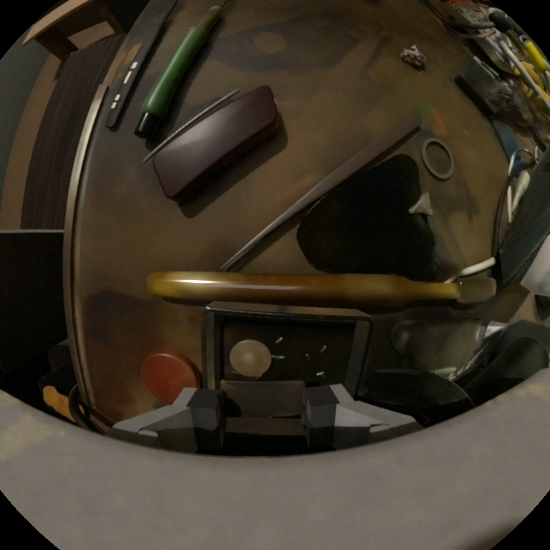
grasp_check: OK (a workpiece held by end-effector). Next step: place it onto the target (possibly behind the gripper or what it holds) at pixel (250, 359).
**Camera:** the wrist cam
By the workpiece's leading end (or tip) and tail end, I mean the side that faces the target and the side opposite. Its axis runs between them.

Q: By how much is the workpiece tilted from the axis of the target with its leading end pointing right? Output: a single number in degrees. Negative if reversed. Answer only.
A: -1
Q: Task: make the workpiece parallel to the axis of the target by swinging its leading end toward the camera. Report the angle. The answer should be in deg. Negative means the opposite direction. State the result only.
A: 8
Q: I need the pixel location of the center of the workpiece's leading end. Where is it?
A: (263, 397)
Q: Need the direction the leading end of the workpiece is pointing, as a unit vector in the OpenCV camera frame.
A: [-0.05, 0.00, 1.00]
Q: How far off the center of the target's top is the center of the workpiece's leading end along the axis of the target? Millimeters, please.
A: 27.3 mm
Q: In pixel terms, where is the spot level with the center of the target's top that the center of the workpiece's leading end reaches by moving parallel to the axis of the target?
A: (264, 363)
